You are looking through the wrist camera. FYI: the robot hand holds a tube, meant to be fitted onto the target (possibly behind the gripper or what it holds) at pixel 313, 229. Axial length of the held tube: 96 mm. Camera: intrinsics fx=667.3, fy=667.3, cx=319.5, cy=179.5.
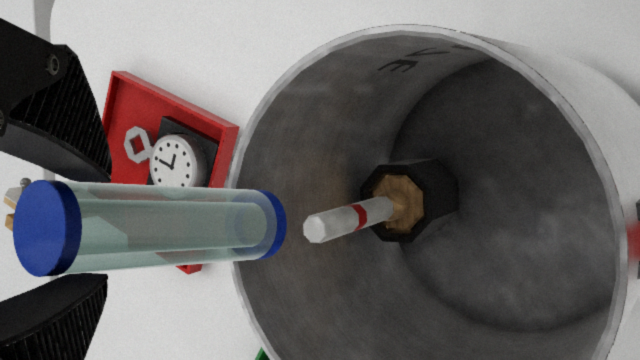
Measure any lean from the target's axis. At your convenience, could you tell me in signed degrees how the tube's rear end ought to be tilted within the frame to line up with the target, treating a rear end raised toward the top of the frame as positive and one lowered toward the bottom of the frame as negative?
-9°
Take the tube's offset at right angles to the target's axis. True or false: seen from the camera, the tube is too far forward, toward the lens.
False
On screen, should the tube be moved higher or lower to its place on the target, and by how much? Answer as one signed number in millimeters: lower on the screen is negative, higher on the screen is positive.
-8.4 mm
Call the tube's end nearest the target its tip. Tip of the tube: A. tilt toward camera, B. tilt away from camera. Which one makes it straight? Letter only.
B
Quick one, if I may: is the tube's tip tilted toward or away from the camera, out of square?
Toward
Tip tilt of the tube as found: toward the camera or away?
As found, the tip is tilted 2° toward the camera.
